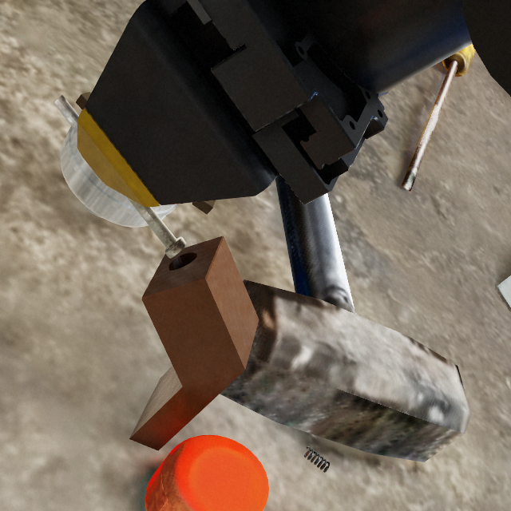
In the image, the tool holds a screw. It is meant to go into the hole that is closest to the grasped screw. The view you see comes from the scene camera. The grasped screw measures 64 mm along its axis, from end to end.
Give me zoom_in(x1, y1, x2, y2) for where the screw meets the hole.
zoom_in(120, 180, 230, 290)
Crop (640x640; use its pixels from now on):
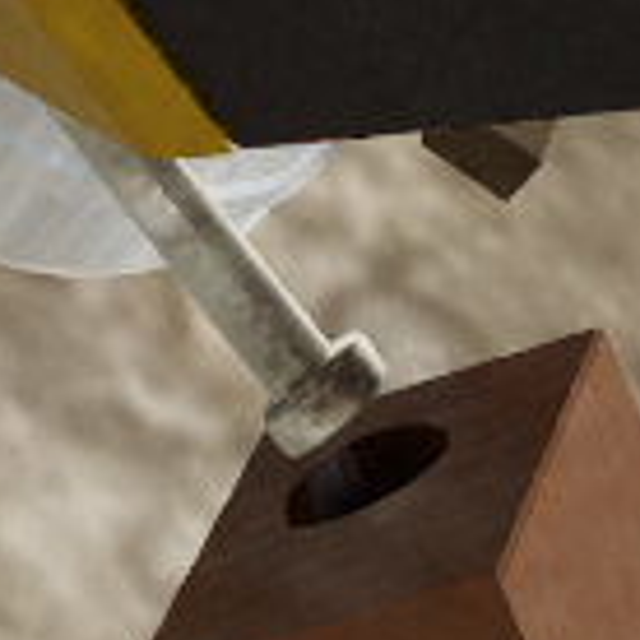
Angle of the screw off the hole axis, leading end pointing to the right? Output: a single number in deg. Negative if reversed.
+14
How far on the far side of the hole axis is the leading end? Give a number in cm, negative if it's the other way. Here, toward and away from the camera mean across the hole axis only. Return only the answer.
-0.01
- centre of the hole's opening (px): (366, 471)
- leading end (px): (341, 410)
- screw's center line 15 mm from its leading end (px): (184, 212)
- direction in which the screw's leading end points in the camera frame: [0.59, 0.77, 0.27]
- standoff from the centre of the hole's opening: 0.41 cm
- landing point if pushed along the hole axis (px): (368, 471)
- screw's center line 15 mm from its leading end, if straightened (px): (241, 184)
